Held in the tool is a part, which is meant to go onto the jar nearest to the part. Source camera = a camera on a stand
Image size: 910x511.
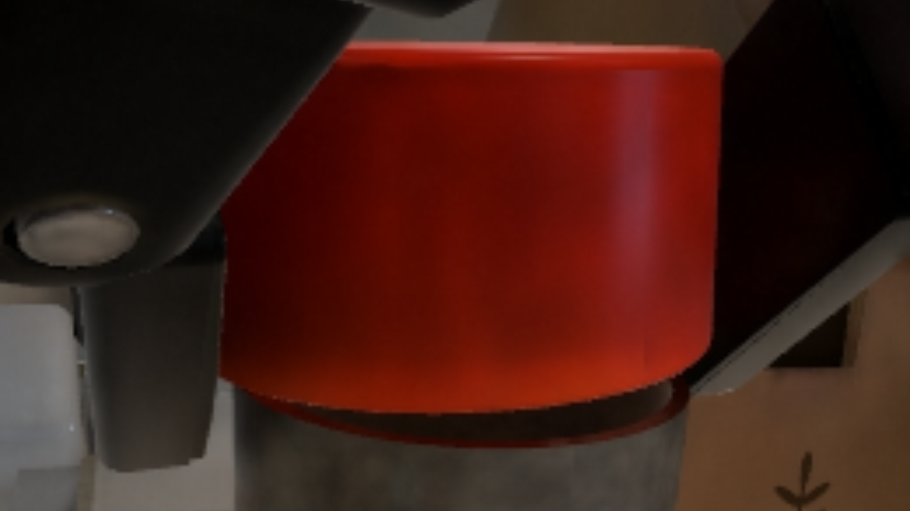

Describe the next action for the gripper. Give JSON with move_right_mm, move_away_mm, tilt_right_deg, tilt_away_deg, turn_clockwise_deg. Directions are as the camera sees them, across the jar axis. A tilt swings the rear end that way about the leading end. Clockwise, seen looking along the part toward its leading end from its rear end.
{"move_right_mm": 0.8, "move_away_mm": -2.2, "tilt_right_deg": 5, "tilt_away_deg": 0, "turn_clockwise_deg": 0}
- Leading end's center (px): (461, 333)
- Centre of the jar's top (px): (468, 369)
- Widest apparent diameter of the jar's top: 459 px
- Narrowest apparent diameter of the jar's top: 134 px
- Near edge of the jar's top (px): (464, 449)
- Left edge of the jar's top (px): (234, 355)
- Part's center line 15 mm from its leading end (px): (456, 155)
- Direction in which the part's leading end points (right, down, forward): [-0.01, 0.95, 0.31]
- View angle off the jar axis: 73 degrees
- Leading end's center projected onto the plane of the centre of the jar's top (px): (459, 361)
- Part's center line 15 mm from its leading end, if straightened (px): (471, 155)
